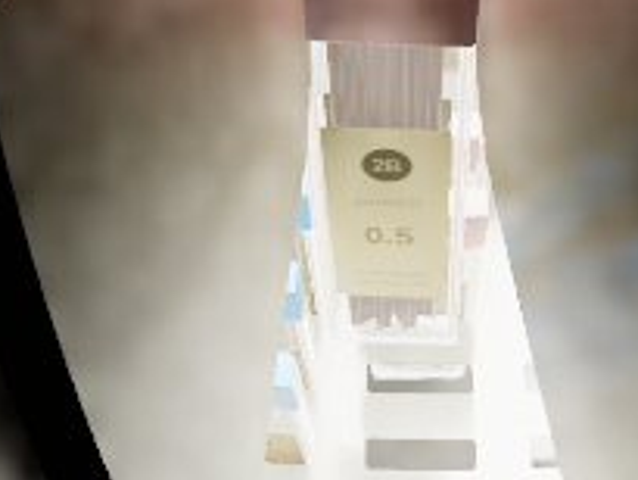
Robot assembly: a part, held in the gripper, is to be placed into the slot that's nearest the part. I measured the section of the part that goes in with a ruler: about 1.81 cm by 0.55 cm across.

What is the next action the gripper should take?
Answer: Tilt the part's upper end 7.2° nearer to the camera, pivoting on its leading end. Move the part 4 mm to the right and 1 mm further from the camera. Then push it straight in.
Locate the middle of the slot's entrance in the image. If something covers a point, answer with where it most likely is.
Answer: (419, 378)
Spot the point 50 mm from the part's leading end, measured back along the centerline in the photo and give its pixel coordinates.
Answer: (386, 111)
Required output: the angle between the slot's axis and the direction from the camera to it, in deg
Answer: 18.5°
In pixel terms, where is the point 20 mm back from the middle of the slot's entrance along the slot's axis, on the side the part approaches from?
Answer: (421, 338)
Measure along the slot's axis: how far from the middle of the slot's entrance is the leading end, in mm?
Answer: 26 mm
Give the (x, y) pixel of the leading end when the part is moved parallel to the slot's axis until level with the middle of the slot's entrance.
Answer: (394, 382)
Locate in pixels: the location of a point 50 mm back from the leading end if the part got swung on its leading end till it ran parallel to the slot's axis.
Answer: (391, 158)
